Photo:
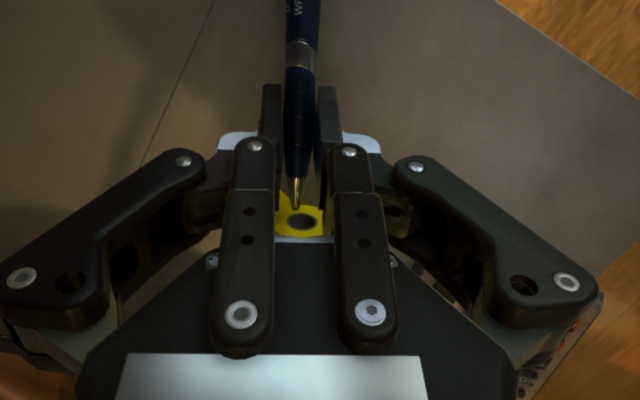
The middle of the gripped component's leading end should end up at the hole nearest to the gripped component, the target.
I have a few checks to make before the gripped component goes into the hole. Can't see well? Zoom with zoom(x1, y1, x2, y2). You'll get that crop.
zoom(220, 110, 360, 250)
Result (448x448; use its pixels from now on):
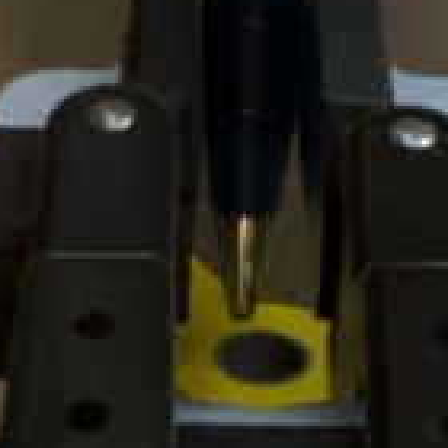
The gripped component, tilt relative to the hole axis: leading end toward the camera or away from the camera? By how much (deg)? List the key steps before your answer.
If it were straight, the gripped component would be seen about 57° from end-on
It's seen about 61° from end-on
Its rear end leans 61 - 57 = 4° away from the camera, so its leading end points toward the camera
Answer: 4° toward
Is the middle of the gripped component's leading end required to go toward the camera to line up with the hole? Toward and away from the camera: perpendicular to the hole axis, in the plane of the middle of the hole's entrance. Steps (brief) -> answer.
Leading end at (241, 317), hole at (262, 357)
Gap along the axis ≈ 3.0 mm
Pushed straight in, it lands at (240, 338)
Its miss has a component of 18.0 px away from the camera
Scale that way ≈ 4.71 px/mm
Offset = 18.0 / 4.71 = 3.8 mm
Answer: Yes
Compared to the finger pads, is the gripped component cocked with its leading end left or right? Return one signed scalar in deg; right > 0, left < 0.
0
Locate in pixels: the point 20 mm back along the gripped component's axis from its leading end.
(247, 162)
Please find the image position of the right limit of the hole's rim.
(305, 359)
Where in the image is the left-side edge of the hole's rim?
(220, 355)
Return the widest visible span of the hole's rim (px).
84
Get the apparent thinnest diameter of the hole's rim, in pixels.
47
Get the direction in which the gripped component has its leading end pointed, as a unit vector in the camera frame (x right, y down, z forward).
[-0.06, 0.88, 0.47]
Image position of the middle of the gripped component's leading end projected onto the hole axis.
(264, 336)
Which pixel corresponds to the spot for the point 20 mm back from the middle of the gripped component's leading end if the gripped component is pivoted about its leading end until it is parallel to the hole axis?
(248, 167)
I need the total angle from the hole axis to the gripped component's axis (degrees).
3
